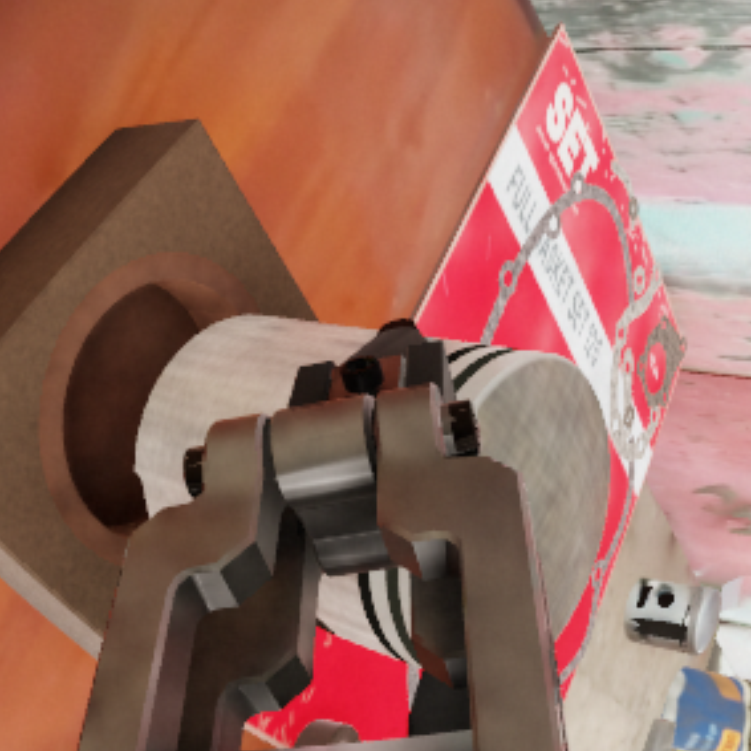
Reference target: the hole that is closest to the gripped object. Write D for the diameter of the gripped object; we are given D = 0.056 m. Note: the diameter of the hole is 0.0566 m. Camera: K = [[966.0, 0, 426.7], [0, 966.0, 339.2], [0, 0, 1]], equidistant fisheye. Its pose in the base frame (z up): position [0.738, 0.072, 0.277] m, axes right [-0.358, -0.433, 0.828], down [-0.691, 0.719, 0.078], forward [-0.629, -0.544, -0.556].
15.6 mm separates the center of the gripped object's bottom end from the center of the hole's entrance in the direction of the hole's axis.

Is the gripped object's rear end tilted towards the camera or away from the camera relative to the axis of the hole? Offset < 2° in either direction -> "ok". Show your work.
Leading end at (246, 449)
50 mm back along its center line: (437, 501)
If it were straight, that would be at (449, 491)
The difference has a component of 9.8 px towards the camera
At about 3.0 px/mm, that's 9.8 / 3.0 = 3.3 mm
Its rear end leans asin(3.3 / 50) = 4° that way, so its leading end points away from the camera
=> Towards
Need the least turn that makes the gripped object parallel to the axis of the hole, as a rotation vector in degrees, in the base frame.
[4, -2, 0]
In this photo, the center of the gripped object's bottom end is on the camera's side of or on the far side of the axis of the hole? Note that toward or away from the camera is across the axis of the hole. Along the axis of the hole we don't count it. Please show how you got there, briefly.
Leading end at (246, 449), hole at (172, 413)
Gap along the axis ≈ 15.6 mm
Pushed straight in, it lands at (195, 438)
Its miss has a component of 27.9 px away from the camera
Scale that way ≈ 3.41 px/mm
Offset = 27.9 / 3.41 = 8.2 mm
=> Far side
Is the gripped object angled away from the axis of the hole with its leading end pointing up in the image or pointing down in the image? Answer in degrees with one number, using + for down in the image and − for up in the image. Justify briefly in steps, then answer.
Leading end at (246, 449)
50 mm back along its center line: (437, 501)
If it were straight, that would be at (449, 491)
The difference has a component of 12.1 px down in the image
At about 5.71 px/mm, that's 12.1 / 5.71 = 2.1 mm
Its rear end leans asin(2.1 / 50) = 2° that way, so its leading end points up in the image
=> -2
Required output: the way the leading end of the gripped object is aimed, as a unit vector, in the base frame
[-0.03, -0.07, -1.00]
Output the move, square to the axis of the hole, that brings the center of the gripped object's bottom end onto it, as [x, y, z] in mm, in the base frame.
[9.2, 0.6, 0.0]
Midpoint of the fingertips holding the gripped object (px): (432, 463)
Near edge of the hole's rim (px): (66, 389)
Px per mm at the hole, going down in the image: 4.7
